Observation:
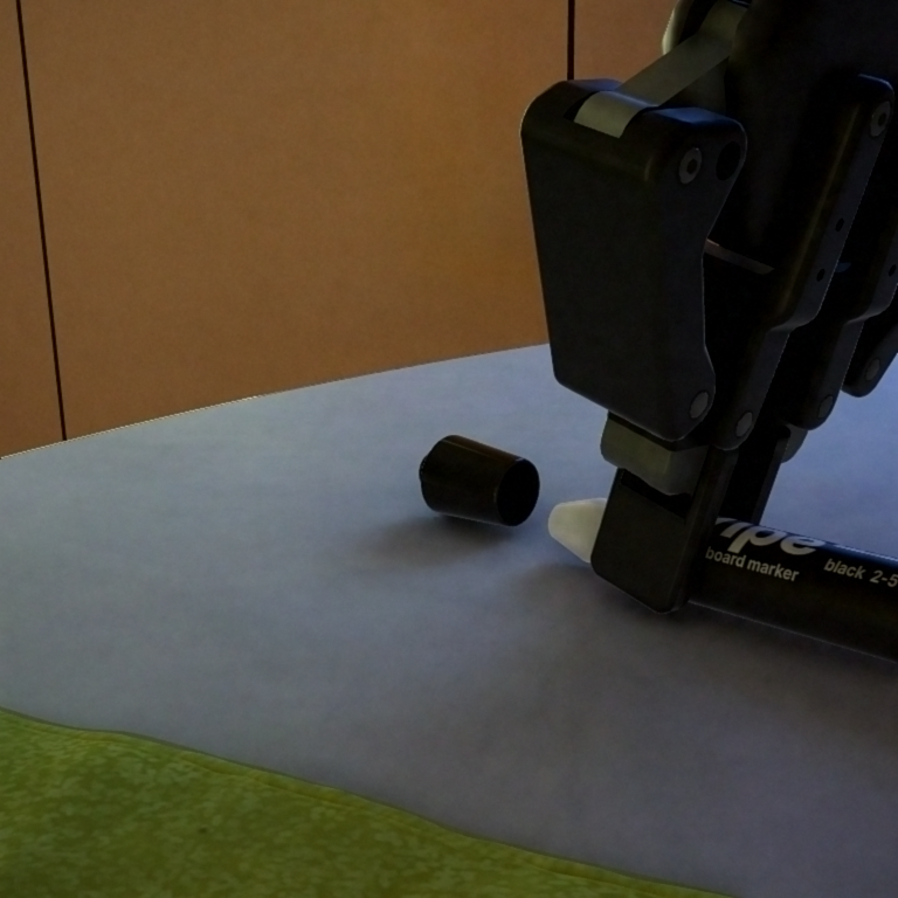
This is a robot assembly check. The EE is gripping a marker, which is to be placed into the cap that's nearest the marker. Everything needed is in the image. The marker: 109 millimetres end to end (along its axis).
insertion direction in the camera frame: [-0.73, -0.19, 0.66]
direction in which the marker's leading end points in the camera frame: [-0.72, -0.17, 0.67]
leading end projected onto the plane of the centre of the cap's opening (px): (506, 505)
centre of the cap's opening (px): (518, 493)

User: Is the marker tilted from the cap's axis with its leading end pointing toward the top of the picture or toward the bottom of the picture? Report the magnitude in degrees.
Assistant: down, 1 degree

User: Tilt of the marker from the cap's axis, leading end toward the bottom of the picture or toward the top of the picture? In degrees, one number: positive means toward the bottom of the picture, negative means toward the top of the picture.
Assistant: 1

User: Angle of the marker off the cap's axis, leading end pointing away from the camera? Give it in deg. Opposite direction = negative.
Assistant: 1
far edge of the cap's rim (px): (536, 498)

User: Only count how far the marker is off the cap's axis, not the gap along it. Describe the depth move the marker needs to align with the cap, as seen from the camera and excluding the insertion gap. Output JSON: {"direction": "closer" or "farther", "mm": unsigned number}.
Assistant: {"direction": "farther", "mm": 2.9}

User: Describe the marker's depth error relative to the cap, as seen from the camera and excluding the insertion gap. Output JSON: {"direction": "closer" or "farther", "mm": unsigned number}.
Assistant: {"direction": "closer", "mm": 2.9}

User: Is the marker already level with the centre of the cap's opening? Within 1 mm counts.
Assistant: no
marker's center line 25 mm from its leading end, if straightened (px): (652, 547)
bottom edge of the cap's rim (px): (509, 523)
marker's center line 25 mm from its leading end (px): (652, 545)
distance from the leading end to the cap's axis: 4.5 mm
